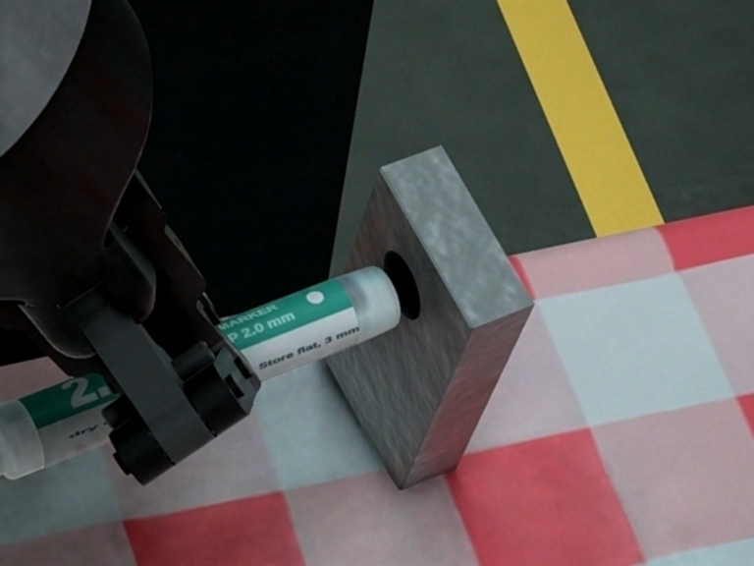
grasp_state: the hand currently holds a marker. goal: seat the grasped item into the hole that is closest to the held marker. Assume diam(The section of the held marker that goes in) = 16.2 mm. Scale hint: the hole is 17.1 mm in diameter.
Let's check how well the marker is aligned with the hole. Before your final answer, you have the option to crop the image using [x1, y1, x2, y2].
[210, 200, 480, 470]
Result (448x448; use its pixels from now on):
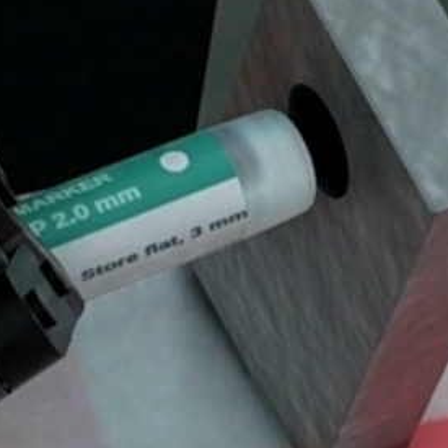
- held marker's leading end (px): (293, 157)
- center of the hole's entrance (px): (318, 141)
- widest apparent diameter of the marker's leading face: 108 px
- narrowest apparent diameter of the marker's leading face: 39 px
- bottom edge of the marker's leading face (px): (313, 208)
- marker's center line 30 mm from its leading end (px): (105, 230)
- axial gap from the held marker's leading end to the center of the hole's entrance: 2 mm
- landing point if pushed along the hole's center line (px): (308, 151)
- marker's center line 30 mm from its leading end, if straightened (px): (105, 229)
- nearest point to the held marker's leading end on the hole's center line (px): (303, 146)
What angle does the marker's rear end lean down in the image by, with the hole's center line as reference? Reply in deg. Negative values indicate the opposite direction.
0
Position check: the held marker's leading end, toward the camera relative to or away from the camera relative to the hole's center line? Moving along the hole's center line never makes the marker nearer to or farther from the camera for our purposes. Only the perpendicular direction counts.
away
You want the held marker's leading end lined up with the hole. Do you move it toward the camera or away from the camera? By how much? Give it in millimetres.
toward, 5 mm
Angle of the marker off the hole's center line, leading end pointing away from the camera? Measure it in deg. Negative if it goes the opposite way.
0
